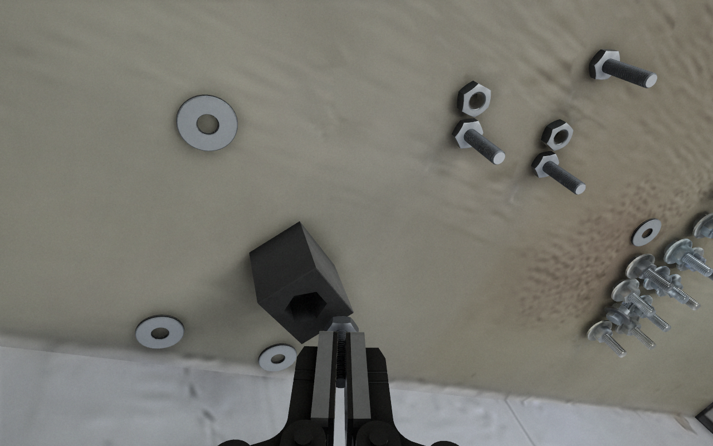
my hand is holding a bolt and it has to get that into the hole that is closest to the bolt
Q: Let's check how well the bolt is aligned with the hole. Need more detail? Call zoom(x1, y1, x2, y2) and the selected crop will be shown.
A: zoom(220, 240, 410, 430)
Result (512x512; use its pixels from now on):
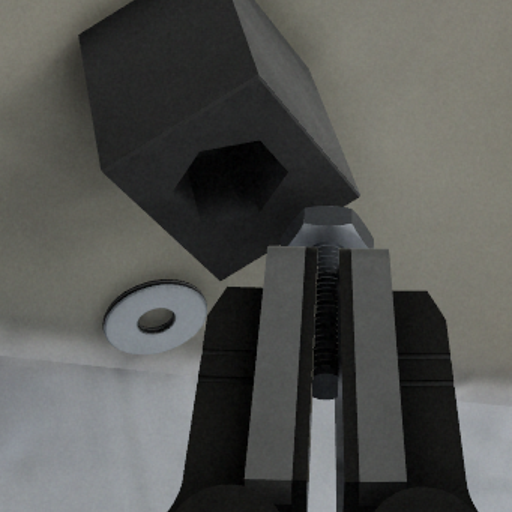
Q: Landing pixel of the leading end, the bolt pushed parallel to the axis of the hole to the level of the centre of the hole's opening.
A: (310, 187)
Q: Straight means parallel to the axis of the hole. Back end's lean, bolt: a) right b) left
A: b
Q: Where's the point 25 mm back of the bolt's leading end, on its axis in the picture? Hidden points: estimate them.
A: (325, 377)
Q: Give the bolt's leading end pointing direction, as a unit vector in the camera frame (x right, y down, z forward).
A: [-0.02, -0.51, 0.86]
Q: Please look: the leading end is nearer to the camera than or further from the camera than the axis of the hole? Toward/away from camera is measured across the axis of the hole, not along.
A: further
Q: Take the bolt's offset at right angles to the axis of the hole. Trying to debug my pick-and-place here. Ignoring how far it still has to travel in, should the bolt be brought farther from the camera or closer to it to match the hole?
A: Closer
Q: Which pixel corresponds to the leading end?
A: (327, 235)
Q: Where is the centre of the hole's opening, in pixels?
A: (230, 183)
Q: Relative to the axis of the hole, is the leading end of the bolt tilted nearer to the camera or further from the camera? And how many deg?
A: further, 7.3 degrees
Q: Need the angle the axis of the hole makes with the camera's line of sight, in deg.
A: 46.3 degrees
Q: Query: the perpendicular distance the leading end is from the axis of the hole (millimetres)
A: 12.9 mm
